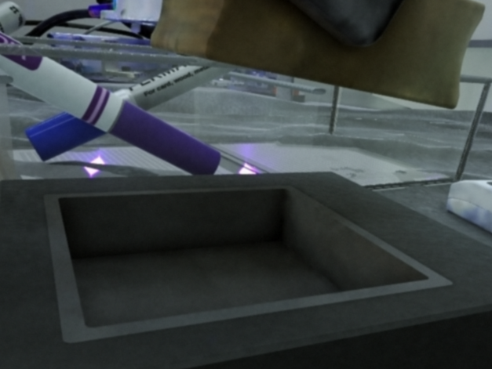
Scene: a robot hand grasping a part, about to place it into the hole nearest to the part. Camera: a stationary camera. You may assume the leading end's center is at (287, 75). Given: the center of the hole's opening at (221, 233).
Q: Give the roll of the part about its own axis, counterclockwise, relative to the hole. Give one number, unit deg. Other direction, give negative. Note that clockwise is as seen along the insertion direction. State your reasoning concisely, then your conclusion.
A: Across its leading end, its midline runs from (171, 51) to (382, 95)
Matched to the hole, that would run from (172, 52) to (380, 94)
So it's rolled about 3° clockwise
Answer: -3
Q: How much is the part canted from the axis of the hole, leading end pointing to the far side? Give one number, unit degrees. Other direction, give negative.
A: -2
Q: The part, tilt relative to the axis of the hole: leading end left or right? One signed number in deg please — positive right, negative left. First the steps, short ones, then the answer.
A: Leading end at (287, 75)
10 mm back along its center line: (296, 24)
If it were straight, that would be at (291, 23)
The difference has a component of 5.6 px right
At about 5.01 px/mm, that's 5.6 / 5.01 = 1.1 mm
Its top leans asin(1.1 / 10) = 6° that way, so its leading end points left
Answer: -6
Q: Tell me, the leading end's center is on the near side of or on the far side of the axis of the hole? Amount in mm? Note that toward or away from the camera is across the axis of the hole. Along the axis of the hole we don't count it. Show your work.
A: Leading end at (287, 75), hole at (221, 233)
Gap along the axis ≈ 26.1 mm
Pushed straight in, it lands at (277, 197)
Its miss has a component of 39.1 px to the far side
Scale that way ≈ 1.53 px/mm
Offset = 39.1 / 1.53 = 25.6 mm
Answer: far side, 25.6 mm
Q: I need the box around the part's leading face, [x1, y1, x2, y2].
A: [149, 47, 457, 110]
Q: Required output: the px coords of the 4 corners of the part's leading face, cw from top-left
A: (149, 47), (331, 84), (457, 110), (205, 59)
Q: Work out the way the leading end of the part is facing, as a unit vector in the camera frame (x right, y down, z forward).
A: [-0.19, 0.93, 0.30]
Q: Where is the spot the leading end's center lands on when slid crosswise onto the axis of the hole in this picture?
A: (228, 78)
